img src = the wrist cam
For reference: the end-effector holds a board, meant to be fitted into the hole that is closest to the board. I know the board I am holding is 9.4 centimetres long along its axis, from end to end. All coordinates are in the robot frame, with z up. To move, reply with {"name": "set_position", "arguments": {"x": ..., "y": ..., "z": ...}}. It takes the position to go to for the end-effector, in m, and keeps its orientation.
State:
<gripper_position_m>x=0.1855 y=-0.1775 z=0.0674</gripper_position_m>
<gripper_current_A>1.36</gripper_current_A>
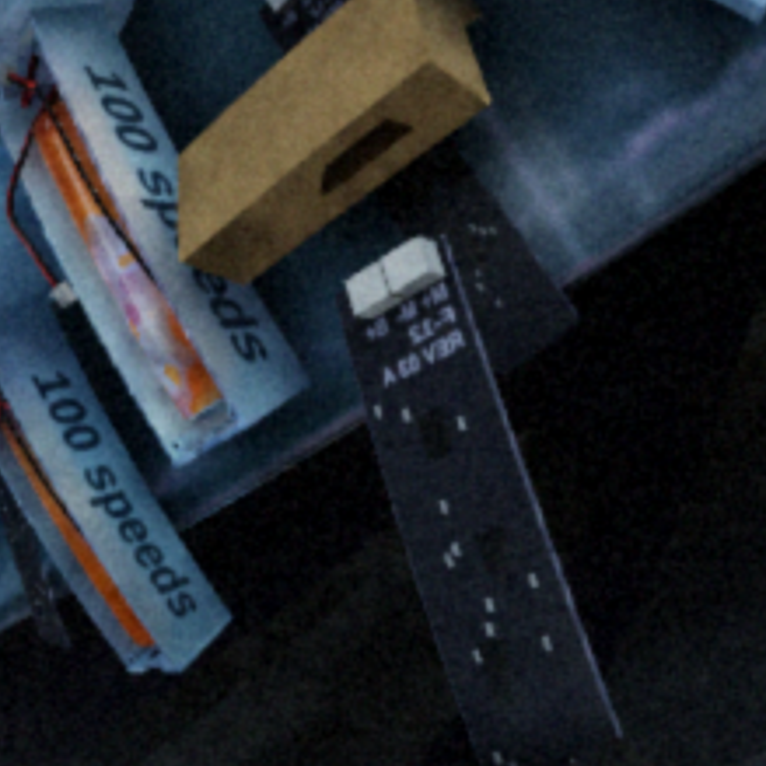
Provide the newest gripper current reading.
1.36 A
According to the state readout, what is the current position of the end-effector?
x=0.1855 y=-0.1775 z=0.0674
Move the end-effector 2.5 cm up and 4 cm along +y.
{"name": "set_position", "arguments": {"x": 0.1855, "y": -0.1375, "z": 0.0924}}
